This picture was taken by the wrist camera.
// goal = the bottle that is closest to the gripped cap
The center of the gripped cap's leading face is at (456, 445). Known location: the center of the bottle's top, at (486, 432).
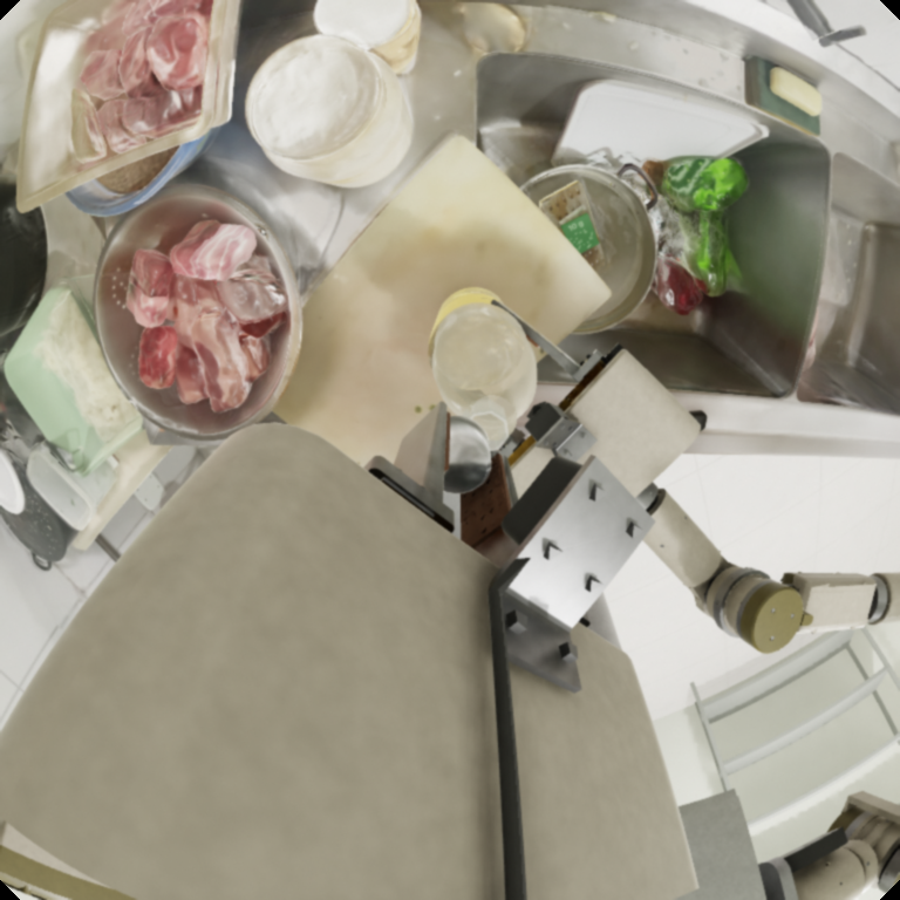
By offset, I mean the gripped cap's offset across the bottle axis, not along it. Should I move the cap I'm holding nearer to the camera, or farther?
I should move it farther.
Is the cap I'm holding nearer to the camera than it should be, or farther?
It's nearer than it should be.
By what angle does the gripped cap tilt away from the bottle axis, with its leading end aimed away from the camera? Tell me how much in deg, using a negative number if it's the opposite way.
0
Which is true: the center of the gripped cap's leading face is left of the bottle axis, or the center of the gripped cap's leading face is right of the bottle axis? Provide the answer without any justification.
Left
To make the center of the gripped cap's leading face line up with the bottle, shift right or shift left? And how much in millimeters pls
15 mm right
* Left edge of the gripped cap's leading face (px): (424, 447)
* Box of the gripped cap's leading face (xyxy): [424, 415, 489, 472]
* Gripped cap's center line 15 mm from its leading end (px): (456, 461)
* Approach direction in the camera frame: [0.01, -0.49, 0.87]
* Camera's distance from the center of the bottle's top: 22.1 cm
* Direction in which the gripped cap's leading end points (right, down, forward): [0.02, -0.49, 0.87]
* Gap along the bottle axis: 22 mm
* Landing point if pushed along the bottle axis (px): (456, 424)
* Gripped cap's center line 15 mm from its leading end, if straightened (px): (457, 461)
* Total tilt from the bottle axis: 1 deg
